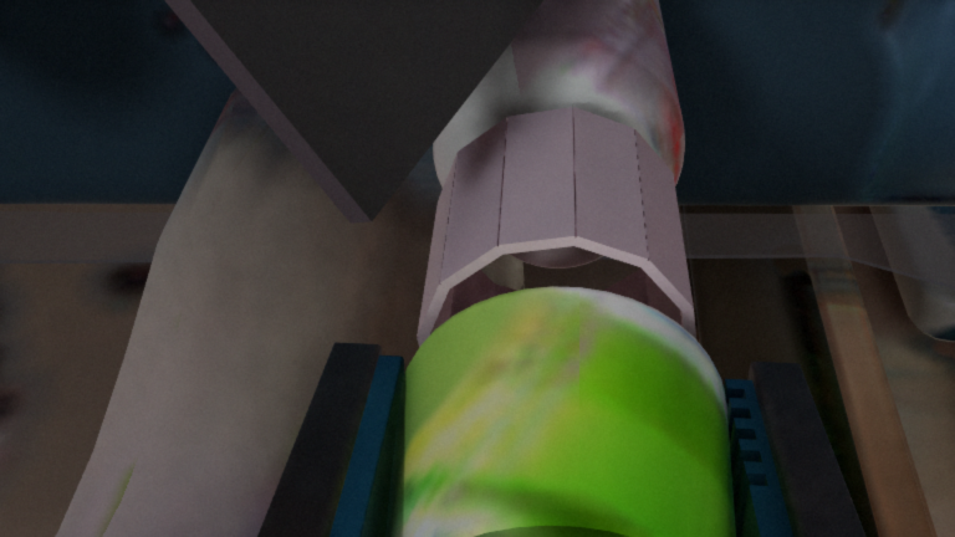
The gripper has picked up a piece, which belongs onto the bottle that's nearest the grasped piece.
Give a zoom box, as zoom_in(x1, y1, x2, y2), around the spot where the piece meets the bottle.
zoom_in(340, 97, 780, 537)
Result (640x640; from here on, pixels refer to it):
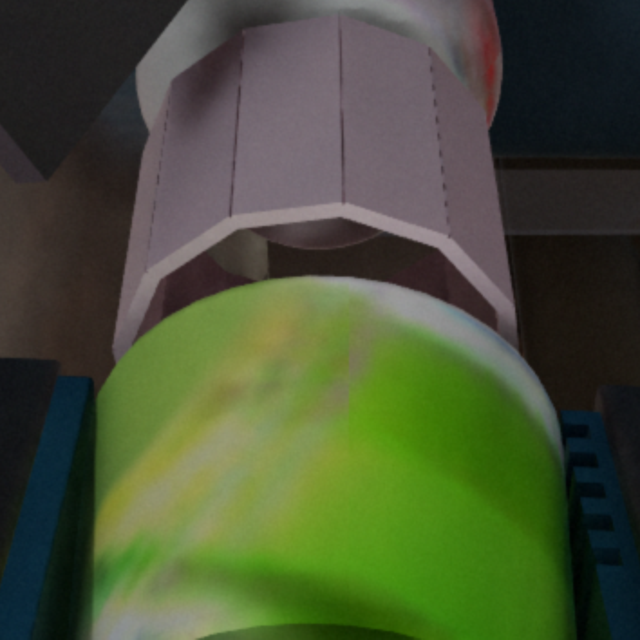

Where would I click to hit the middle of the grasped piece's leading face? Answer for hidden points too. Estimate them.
(321, 455)

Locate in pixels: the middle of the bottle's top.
(318, 370)

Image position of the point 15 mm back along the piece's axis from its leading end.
(320, 589)

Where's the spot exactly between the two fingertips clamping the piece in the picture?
(320, 486)

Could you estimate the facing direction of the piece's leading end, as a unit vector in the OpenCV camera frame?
[0.07, -0.60, 0.79]

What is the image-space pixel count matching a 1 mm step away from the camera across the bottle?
8.9

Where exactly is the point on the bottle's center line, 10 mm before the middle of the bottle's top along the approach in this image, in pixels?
(317, 453)

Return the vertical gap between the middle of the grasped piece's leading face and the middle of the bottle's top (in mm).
2.3 mm

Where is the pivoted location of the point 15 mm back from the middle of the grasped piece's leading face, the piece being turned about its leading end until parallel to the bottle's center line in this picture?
(320, 589)

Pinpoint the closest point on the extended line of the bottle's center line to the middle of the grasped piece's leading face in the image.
(318, 388)

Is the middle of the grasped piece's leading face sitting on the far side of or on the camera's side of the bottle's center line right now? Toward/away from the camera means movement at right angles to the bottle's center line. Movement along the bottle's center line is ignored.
Far side

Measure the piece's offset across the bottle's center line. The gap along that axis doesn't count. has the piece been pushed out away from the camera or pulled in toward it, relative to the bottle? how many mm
pushed out away from the camera, 7.7 mm

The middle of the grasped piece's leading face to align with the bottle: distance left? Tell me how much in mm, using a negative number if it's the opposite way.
0.4

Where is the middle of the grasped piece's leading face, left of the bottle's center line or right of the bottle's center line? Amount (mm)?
Right, 0.4 mm
